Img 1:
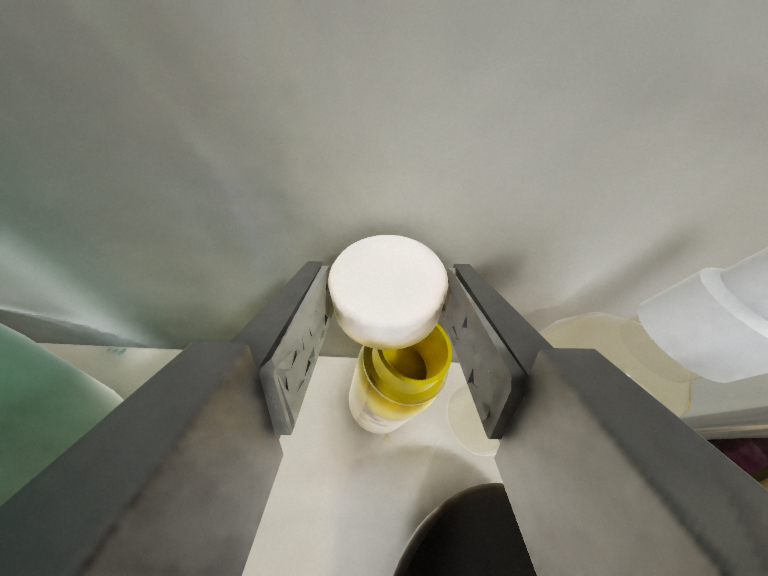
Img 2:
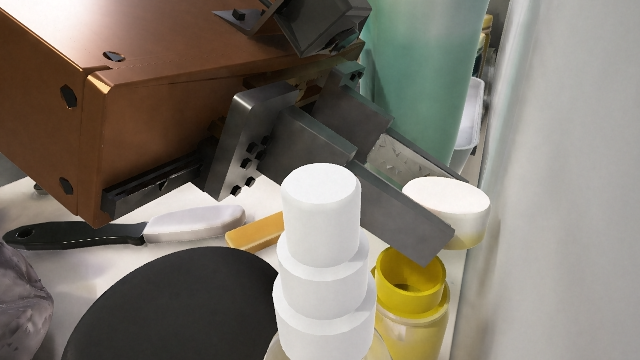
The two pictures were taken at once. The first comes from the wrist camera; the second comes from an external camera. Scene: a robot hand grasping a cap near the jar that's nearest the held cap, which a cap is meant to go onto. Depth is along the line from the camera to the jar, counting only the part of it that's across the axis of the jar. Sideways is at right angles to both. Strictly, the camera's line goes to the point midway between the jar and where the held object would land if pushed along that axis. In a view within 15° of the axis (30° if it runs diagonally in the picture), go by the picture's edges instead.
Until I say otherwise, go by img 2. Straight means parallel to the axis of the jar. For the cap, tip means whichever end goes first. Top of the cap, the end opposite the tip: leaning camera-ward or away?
Away
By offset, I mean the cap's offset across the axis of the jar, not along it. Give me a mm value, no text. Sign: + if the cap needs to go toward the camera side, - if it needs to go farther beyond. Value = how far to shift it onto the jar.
11.2
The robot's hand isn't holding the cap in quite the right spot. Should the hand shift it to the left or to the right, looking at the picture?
It should shift it to the left.
